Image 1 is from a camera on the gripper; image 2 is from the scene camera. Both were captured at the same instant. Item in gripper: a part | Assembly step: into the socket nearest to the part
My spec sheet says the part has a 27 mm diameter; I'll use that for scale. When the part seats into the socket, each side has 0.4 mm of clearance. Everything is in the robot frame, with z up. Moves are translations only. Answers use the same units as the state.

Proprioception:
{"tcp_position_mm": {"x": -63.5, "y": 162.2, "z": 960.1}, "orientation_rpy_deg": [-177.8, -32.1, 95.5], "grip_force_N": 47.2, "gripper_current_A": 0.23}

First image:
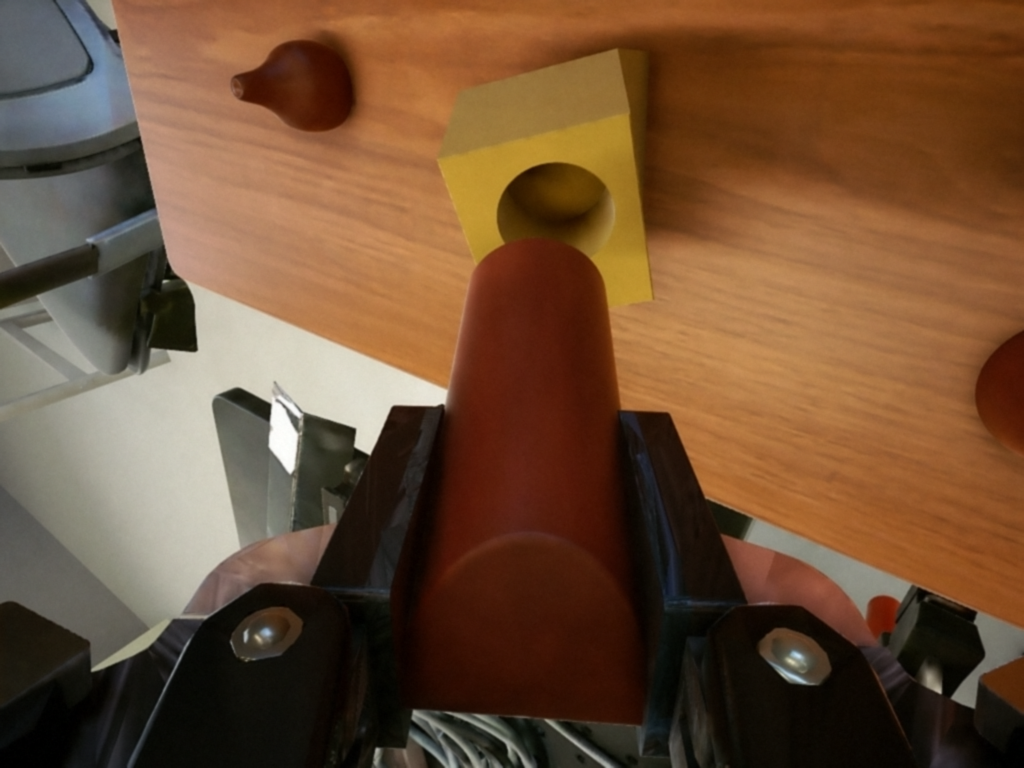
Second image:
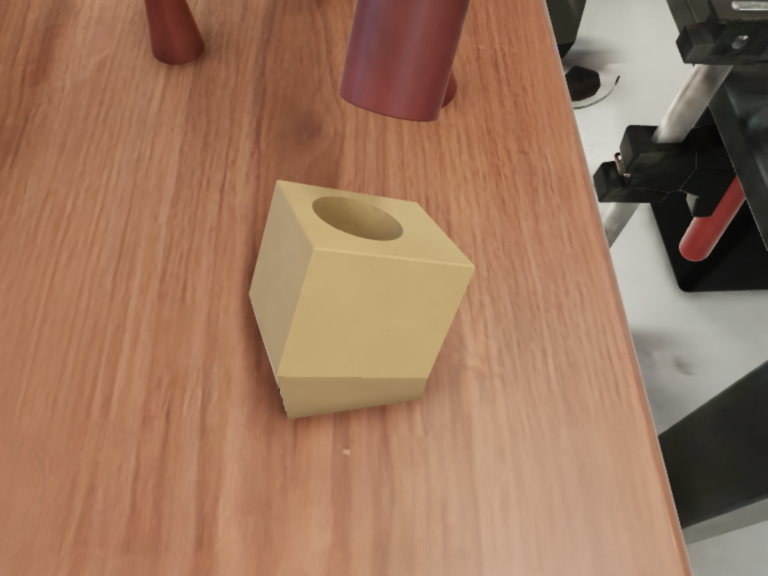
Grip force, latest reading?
47.2 N

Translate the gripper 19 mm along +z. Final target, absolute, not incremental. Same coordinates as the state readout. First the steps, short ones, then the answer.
Now at {"x": -63.5, "y": 162.2, "z": 960.1}
Move by {"x": 0.0, "y": 0.0, "z": 19.0}
x: -63.5 + 0.0 = -63.5
y: 162.2 + 0.0 = 162.2
z: 960.1 + 19.0 = 979.1
Answer: {"x": -63.5, "y": 162.2, "z": 979.1}
